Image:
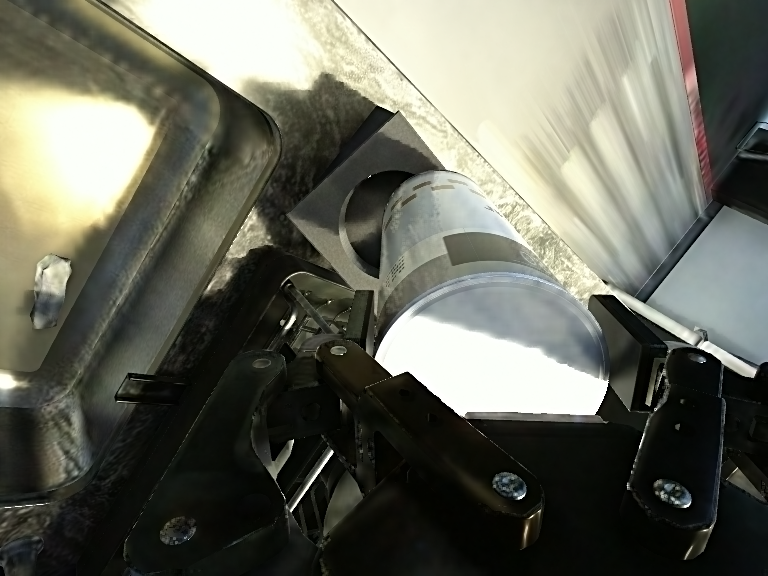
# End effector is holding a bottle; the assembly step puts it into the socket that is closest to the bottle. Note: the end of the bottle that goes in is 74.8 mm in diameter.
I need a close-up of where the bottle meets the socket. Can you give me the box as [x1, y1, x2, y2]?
[230, 60, 650, 480]
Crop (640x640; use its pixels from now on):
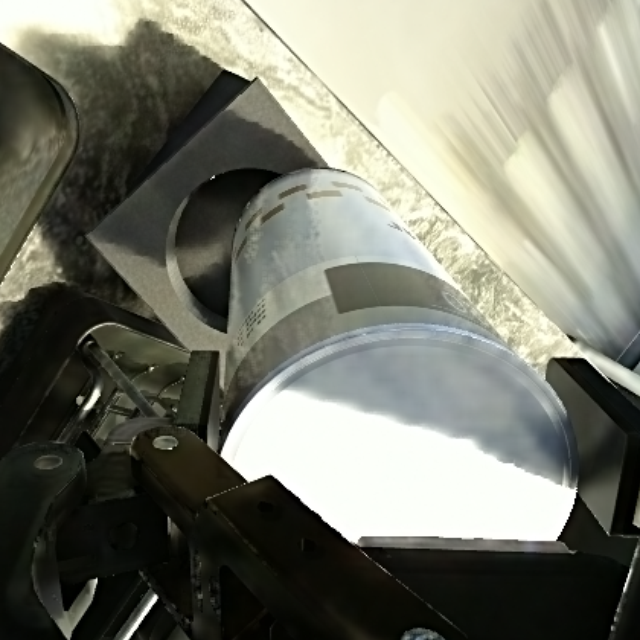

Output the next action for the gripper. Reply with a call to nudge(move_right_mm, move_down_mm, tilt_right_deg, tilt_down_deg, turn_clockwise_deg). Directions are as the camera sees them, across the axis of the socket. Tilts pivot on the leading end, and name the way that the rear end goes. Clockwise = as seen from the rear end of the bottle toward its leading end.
nudge(-30.3, 4.2, -3, -8, 0)
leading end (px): x=315, y=252
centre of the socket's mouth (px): x=249, y=255
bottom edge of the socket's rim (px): x=248, y=337
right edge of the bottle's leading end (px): x=400, y=252
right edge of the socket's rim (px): x=334, y=256
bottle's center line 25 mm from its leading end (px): x=321, y=269
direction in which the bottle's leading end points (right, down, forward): [0.01, -0.41, 0.91]

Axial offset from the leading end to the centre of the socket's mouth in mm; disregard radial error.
Hard to tell from nearly end-on: roughly 0 to 31 mm. A side view would settle it.
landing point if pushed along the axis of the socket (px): x=314, y=247
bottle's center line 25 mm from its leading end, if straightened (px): x=317, y=261
